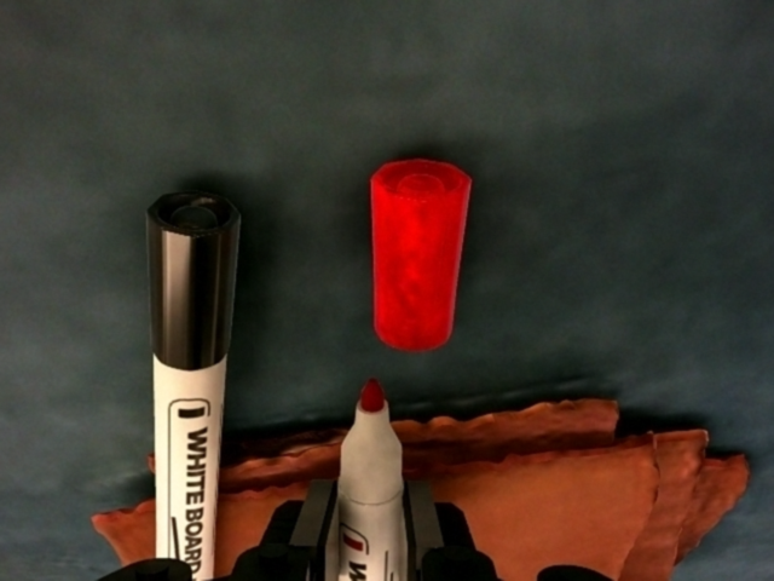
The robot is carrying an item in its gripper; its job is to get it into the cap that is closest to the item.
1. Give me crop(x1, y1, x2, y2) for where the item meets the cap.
crop(270, 300, 510, 540)
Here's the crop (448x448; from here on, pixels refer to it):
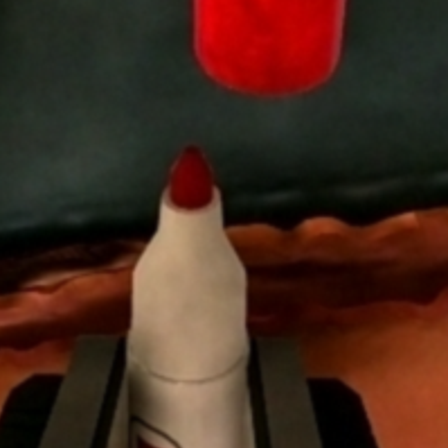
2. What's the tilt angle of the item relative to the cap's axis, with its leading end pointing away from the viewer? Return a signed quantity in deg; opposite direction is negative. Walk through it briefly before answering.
Leading end at (192, 149)
30 mm back along its center line: (187, 365)
If it were straight, that would be at (190, 342)
The difference has a component of 24.0 px toward the viewer
At about 6.79 px/mm, that's 24.0 / 6.79 = 3.5 mm
Its rear end leans asin(3.5 / 30) = 7° that way, so its leading end points away from the viewer
=> 7
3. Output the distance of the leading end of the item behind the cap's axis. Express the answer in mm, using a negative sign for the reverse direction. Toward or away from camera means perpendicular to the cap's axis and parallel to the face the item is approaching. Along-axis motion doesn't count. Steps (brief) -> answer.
Leading end at (192, 149), cap at (267, 51)
Gap along the axis ≈ 11.0 mm
Pushed straight in, it lands at (193, 66)
Its miss has a component of 17.1 px toward the viewer
Scale that way ≈ 5.86 px/mm
Offset = 17.1 / 5.86 = 2.9 mm
=> -2.9
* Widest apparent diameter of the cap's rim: 127 px
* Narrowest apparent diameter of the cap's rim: 75 px
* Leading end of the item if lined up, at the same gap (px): (263, 134)
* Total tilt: 7°
